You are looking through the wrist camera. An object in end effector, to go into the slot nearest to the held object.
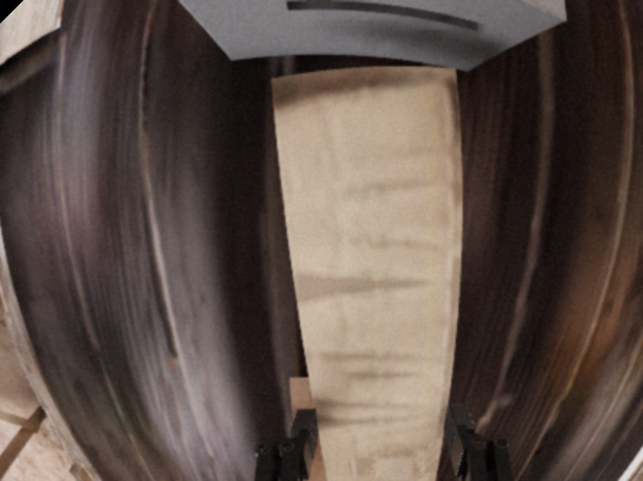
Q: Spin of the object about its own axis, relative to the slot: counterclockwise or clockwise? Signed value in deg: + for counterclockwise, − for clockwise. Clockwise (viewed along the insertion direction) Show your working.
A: Across its leading end, its midline runs from [272, 79] to [454, 69]
Matched to the slot, that would run from [269, 76] to [451, 72]
So it's rolled about 8° counterclockwise
=> 8
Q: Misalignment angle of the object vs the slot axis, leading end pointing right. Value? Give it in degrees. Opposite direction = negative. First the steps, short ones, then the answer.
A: Leading end at [363, 68]
50 mm back along its center line: [373, 200]
If it were straight, that would be at [359, 200]
The difference has a component of 14.0 px right
At about 2.83 px/mm, that's 14.0 / 2.83 = 4.9 mm
Its tail end leans asin(4.9 / 50) = 6° that way, so its leading end points left
=> -6
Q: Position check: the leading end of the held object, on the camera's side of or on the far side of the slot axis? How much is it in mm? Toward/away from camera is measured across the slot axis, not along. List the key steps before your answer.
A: Leading end at [363, 68], slot at [389, 9]
Gap along the axis ≈ 24.5 mm
Pushed straight in, it lands at [364, 12]
Its miss has a component of 4.2 px away from the camera
Scale that way ≈ 1.19 px/mm
Offset = 4.2 / 1.19 = 3.5 mm
=> far side, 3.5 mm
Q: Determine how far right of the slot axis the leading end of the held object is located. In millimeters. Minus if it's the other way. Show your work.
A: Leading end at [363, 68], slot at [389, 9]
Gap along the axis ≈ 24.5 mm
Pushed straight in, it lands at [364, 12]
Its miss has a component of 24.8 px left
Scale that way ≈ 2.91 px/mm
Offset = 24.8 / 2.91 = 8.5 mm
=> -8.5
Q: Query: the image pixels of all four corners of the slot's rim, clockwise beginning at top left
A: [286, 1], [486, 25], [477, 31], [288, 10]
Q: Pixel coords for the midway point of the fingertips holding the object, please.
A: [381, 417]
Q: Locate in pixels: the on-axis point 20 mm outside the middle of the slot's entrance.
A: [388, 55]
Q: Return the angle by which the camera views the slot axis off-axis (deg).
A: 60°
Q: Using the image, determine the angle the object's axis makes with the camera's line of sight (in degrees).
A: 70°
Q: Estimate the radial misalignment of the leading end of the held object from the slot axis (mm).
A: 9.2 mm
